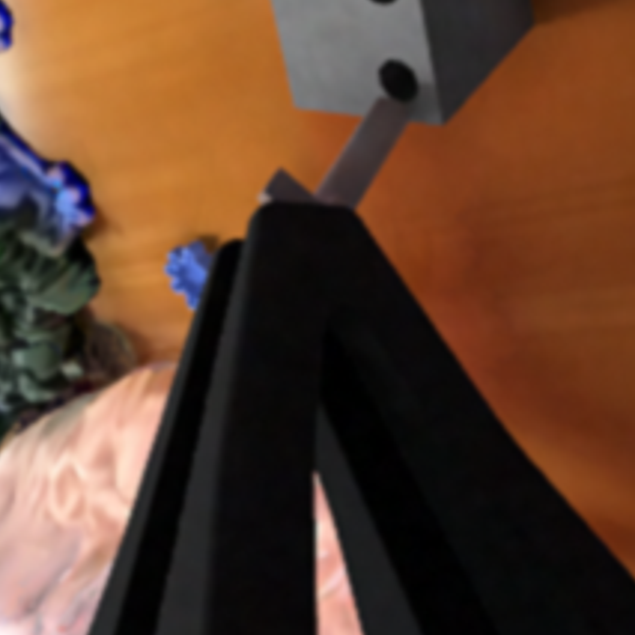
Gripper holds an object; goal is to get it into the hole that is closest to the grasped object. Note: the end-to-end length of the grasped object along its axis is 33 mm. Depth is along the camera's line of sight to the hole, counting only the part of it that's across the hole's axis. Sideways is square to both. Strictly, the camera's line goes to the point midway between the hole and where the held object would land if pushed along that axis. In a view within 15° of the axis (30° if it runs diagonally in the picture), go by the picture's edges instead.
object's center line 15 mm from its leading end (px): x=352, y=173
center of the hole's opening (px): x=398, y=80
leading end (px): x=390, y=112
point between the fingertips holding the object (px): x=283, y=226
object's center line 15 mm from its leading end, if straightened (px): x=339, y=162
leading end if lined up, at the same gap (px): x=387, y=90
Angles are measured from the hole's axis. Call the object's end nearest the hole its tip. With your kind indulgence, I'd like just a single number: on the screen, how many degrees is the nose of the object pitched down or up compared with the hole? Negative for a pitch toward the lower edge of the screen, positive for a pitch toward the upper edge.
+9°
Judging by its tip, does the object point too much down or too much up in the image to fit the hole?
up
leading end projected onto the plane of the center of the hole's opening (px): x=400, y=102
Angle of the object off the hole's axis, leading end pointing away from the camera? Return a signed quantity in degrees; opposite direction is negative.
1
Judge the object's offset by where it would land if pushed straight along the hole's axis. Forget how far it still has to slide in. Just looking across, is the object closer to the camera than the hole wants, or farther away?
farther away
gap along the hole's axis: 3.4 mm
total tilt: 9°
